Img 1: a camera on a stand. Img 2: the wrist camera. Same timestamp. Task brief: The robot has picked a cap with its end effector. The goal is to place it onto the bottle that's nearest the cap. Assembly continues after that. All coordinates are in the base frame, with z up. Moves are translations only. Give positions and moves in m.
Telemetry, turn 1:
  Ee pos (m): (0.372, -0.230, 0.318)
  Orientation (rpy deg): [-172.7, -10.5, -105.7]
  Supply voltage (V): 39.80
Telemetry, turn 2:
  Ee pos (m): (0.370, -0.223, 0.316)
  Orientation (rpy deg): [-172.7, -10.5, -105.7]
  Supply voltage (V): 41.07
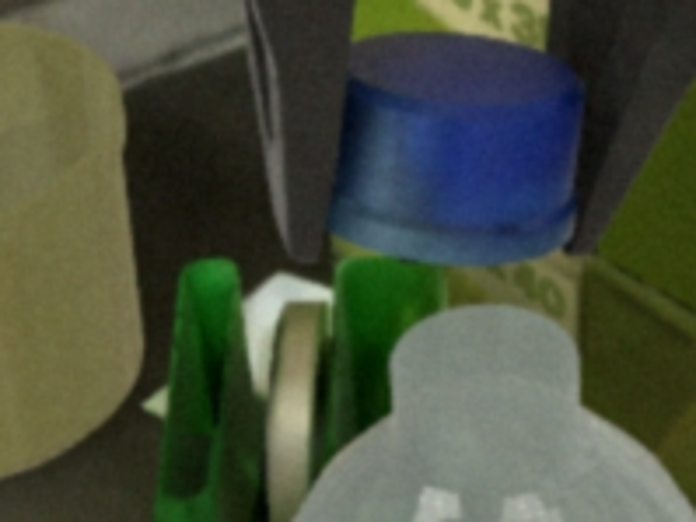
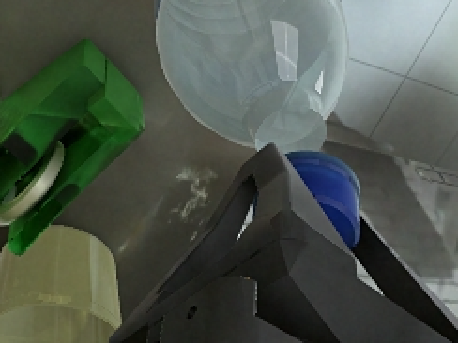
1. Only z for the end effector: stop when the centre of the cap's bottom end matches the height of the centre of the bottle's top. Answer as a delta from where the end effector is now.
(0.000, 0.000, -0.023)
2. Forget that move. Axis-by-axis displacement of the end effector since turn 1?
(-0.002, 0.007, -0.002)
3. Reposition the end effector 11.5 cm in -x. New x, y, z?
(0.255, -0.223, 0.316)
